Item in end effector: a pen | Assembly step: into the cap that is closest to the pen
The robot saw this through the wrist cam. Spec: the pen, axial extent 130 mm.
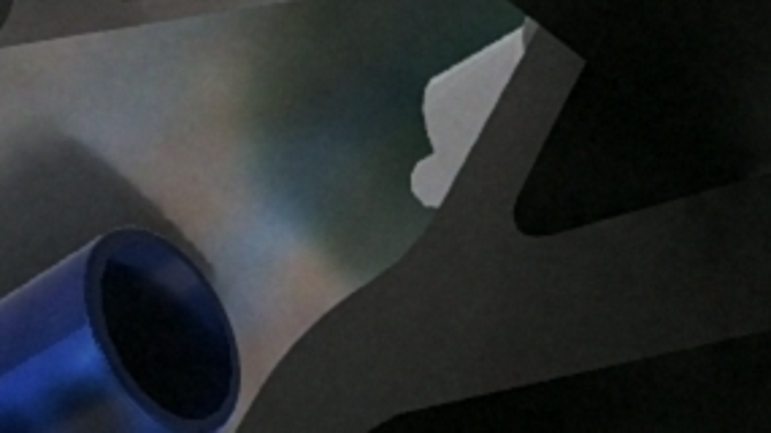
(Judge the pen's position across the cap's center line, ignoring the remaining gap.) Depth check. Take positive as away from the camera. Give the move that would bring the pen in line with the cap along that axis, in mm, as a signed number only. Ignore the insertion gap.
-0.6
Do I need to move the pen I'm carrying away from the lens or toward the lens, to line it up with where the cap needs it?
I need to move it toward the lens.
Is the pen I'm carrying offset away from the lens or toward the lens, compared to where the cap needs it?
It's offset away from the lens.
